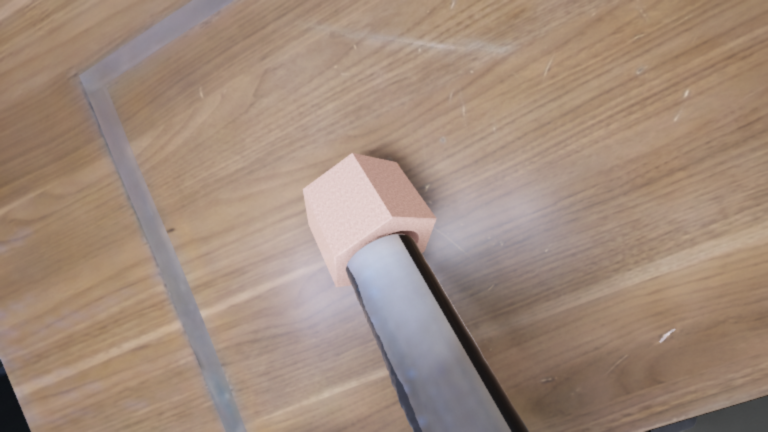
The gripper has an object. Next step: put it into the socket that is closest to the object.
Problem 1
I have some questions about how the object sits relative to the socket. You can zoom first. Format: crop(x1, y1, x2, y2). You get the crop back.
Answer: crop(210, 130, 510, 430)
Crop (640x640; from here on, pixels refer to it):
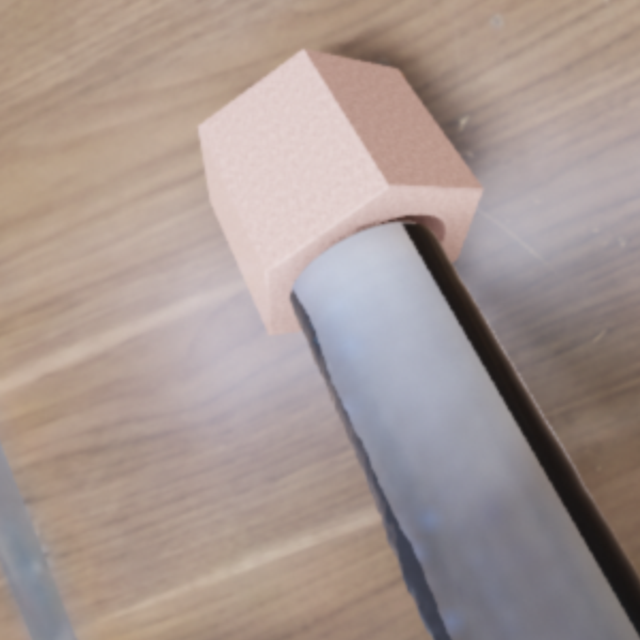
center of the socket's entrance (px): (374, 265)
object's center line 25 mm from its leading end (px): (400, 340)
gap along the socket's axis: 1.7 mm
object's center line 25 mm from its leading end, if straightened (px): (402, 338)
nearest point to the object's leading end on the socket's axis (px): (377, 269)
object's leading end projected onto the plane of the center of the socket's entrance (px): (360, 262)
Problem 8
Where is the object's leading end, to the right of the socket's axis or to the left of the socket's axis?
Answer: left
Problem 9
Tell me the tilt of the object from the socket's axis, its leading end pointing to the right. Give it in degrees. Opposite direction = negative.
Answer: 2
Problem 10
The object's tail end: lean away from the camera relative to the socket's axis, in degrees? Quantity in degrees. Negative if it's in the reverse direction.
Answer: 0
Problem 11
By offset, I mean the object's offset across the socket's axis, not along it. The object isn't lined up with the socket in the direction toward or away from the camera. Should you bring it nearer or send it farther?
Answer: Farther
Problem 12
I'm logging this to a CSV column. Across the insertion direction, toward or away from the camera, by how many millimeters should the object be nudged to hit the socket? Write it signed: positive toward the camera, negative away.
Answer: -7.1
